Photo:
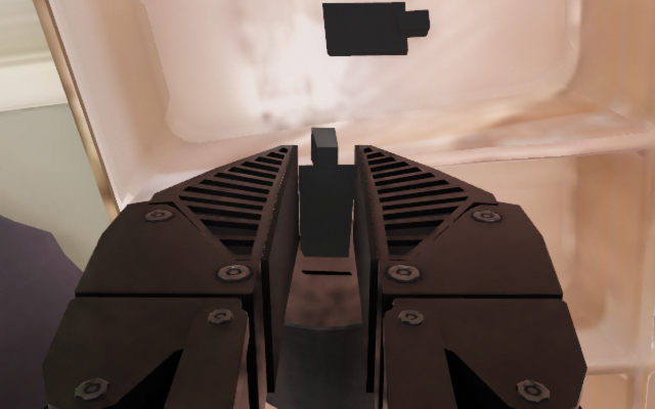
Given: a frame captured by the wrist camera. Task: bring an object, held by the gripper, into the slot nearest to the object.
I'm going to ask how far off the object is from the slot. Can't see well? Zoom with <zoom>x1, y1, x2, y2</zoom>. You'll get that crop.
<zoom>160, 80, 440, 360</zoom>
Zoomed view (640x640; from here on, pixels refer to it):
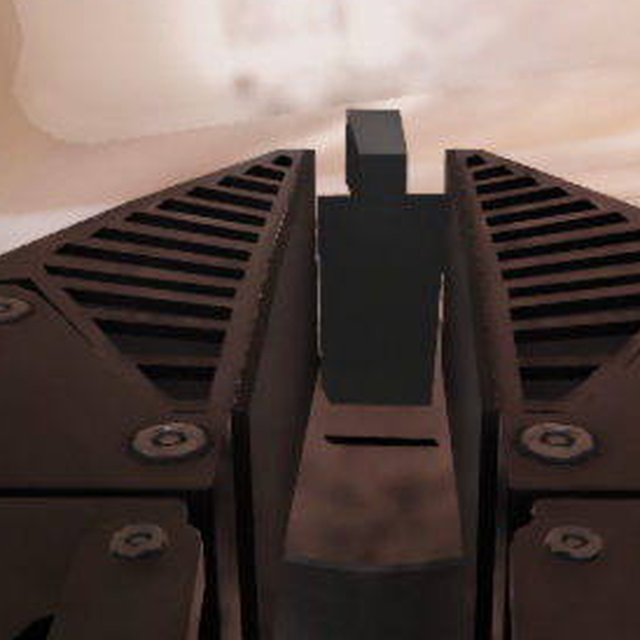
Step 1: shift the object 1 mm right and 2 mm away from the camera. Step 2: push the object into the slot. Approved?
No. Tilt the object's back end 13.4 degrees away from the camera, pivoting on its leading end. Then make that move, and slide it straight in.
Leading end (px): (377, 407)
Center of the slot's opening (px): (381, 441)
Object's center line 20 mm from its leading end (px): (378, 278)
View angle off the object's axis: 47.3 degrees
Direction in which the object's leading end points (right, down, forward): [-0.01, 0.80, 0.60]
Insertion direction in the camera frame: [0.00, 0.92, 0.40]
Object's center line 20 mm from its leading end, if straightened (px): (377, 259)
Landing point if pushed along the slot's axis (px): (377, 449)
